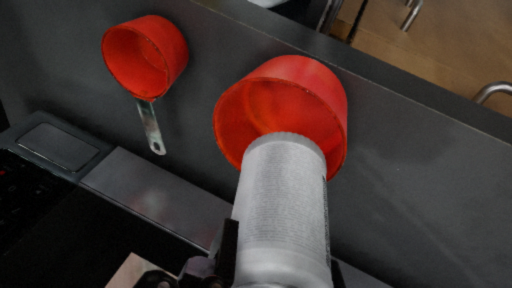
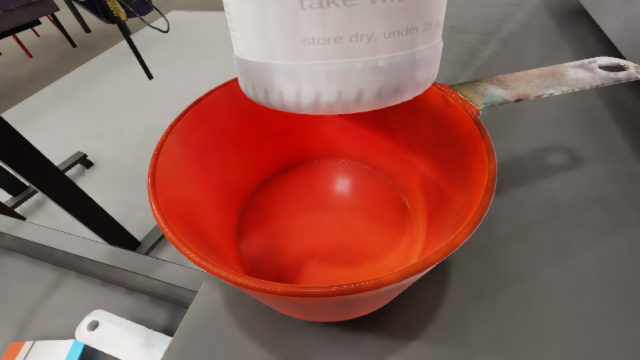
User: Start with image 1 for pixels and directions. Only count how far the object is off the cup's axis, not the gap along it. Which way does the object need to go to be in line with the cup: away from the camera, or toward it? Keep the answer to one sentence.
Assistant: It needs to go toward the camera.

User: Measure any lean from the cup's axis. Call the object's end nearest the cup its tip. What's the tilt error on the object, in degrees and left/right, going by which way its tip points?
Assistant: 13° left

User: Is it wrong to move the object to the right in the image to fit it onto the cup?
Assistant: Yes

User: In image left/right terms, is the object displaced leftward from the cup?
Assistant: No
